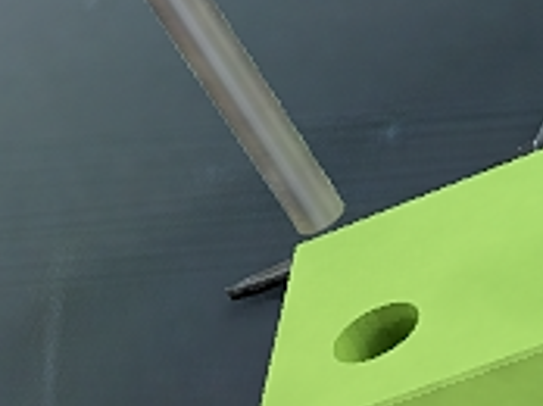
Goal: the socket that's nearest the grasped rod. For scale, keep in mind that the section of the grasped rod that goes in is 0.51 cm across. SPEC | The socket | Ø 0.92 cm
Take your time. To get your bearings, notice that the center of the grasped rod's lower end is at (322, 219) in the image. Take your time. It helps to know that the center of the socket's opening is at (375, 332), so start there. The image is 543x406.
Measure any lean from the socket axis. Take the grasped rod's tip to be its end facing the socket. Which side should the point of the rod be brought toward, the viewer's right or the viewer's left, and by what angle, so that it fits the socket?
The viewer's left, 3°
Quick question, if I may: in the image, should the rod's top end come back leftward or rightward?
It should come back 3° rightward.
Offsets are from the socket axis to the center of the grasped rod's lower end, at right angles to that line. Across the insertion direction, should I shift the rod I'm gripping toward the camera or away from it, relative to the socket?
I should shift it toward the camera.
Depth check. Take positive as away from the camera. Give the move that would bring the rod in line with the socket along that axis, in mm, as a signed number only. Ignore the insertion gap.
-3.8
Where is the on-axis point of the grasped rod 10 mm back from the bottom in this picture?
(267, 133)
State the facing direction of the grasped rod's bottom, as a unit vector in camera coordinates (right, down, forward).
[0.48, 0.76, 0.44]
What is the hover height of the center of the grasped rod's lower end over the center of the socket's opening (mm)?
11.3
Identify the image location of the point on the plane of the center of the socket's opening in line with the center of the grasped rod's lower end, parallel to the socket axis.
(374, 311)
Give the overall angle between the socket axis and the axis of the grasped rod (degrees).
3
